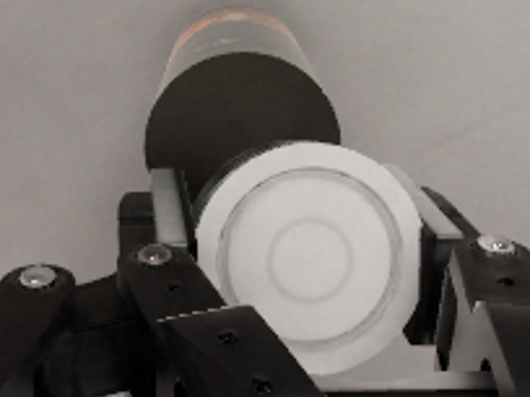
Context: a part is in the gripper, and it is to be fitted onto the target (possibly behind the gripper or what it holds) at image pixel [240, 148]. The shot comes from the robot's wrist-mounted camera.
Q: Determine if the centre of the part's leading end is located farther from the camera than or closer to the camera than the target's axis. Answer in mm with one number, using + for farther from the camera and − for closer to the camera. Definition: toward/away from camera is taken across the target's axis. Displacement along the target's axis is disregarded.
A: +14.6

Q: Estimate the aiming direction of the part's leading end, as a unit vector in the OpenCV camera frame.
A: [-0.02, -0.07, 1.00]

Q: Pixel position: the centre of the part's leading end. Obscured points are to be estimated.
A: (291, 248)

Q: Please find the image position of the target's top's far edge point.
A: (254, 238)

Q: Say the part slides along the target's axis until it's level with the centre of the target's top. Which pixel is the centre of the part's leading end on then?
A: (284, 209)

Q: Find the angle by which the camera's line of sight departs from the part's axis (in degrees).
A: 17 degrees

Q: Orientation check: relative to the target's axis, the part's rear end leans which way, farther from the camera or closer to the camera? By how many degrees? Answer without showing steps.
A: closer, 12 degrees

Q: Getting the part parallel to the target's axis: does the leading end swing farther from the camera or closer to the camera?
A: closer

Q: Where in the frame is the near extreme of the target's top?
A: (226, 52)

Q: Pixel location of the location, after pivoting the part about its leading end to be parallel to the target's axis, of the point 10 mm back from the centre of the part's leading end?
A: (296, 271)

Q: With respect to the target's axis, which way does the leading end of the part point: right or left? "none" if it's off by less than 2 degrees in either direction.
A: left

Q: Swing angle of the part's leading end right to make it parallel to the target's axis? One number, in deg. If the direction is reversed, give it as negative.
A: +11

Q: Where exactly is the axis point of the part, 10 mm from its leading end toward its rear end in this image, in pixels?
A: (305, 257)
